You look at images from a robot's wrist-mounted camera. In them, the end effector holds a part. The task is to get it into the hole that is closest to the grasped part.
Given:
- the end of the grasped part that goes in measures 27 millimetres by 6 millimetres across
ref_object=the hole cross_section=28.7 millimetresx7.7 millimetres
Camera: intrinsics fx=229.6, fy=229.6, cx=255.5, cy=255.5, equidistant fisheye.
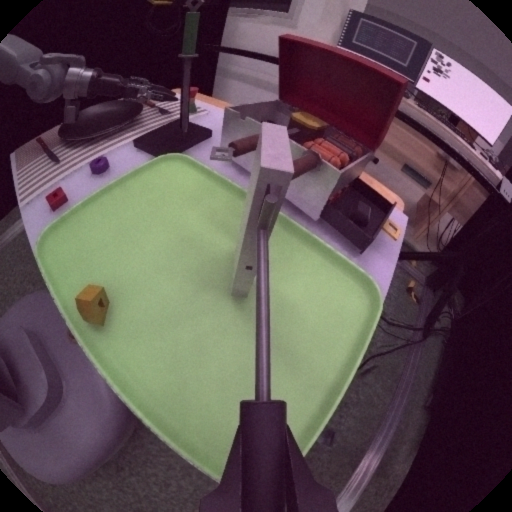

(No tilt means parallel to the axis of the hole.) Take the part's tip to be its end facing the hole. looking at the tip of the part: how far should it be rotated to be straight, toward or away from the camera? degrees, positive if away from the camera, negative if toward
+3°
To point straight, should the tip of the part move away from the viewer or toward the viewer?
away
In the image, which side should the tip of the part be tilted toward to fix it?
Right
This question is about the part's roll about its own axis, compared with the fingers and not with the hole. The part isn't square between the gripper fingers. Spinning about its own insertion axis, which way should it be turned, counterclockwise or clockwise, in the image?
counterclockwise
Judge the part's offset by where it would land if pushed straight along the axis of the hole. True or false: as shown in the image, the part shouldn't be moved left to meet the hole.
True
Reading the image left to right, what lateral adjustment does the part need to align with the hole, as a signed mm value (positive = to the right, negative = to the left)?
+1.5 mm
